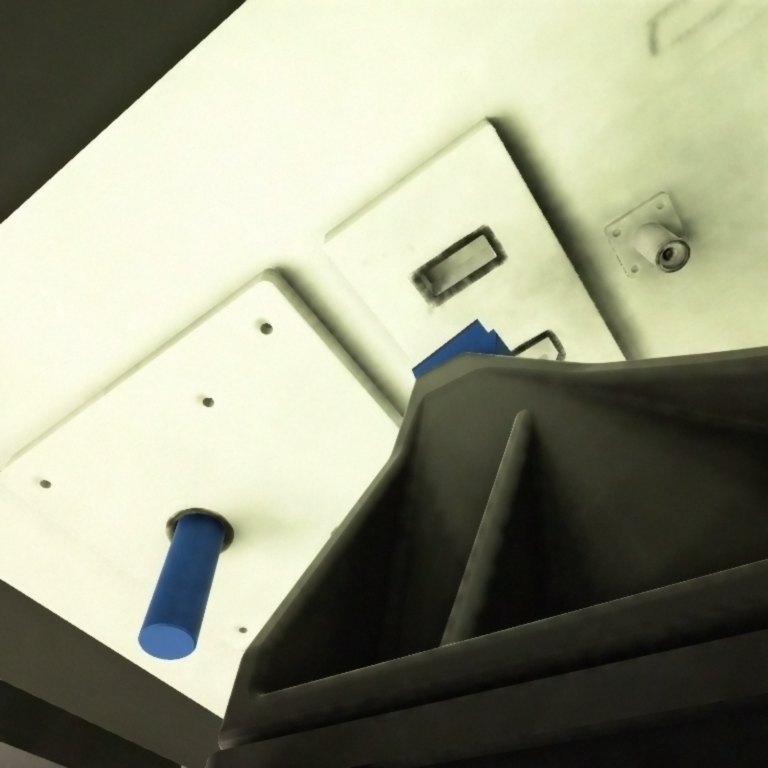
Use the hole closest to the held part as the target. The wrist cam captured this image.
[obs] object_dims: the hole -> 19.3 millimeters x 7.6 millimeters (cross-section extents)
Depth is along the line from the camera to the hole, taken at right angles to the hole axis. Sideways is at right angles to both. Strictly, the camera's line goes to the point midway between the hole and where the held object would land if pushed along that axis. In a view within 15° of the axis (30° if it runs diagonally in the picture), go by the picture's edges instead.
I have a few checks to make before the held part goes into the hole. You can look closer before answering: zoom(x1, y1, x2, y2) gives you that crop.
zoom(300, 170, 550, 420)
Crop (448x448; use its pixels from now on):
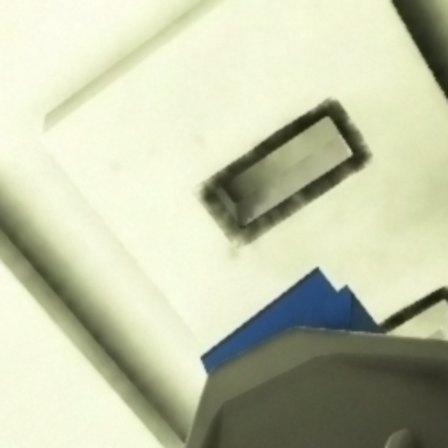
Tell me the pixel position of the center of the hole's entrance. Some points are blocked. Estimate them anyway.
(283, 174)
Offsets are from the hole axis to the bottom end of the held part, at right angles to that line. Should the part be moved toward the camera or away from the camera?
toward the camera
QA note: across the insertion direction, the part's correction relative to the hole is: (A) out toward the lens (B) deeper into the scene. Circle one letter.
A
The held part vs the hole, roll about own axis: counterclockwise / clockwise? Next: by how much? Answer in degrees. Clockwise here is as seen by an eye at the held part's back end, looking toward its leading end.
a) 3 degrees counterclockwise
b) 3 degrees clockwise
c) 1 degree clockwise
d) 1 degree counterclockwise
a
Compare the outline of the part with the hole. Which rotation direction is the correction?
Clockwise
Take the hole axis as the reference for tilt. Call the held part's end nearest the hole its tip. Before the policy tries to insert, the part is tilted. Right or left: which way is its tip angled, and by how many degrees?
Left, 7 degrees
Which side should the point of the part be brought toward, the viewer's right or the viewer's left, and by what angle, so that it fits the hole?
The viewer's right, 7°
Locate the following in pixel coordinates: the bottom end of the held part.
(272, 329)
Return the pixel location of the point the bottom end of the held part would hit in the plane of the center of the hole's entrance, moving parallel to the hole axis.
(245, 233)
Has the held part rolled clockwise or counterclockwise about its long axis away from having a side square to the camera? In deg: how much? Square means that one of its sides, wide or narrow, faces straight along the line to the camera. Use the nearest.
9 degrees counterclockwise
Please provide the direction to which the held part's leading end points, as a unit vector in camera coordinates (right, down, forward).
[-0.14, -0.46, 0.88]
